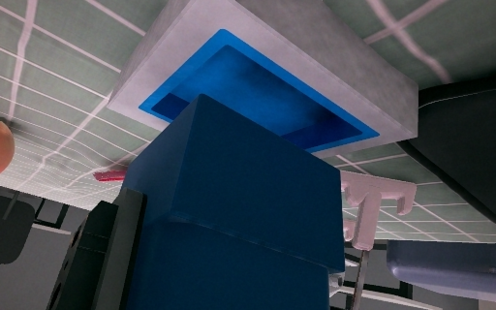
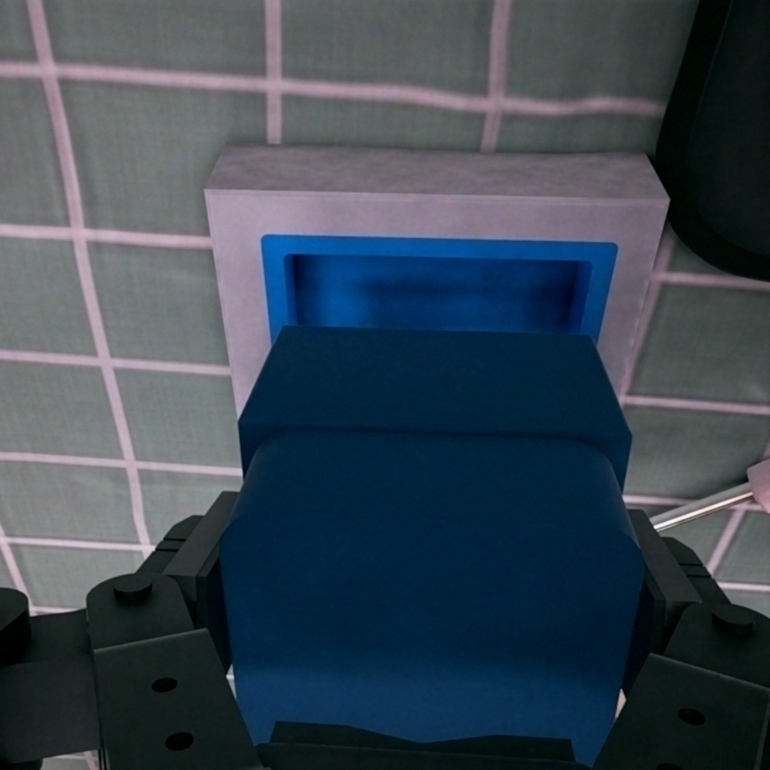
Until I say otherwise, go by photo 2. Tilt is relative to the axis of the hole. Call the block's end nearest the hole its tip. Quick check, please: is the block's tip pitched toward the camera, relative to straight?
No

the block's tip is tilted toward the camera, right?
no

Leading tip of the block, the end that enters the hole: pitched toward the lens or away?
Away

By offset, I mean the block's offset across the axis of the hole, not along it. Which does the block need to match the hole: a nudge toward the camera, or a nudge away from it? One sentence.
It needs a nudge toward the camera.

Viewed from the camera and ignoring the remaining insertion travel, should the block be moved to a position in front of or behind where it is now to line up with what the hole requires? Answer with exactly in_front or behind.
in_front
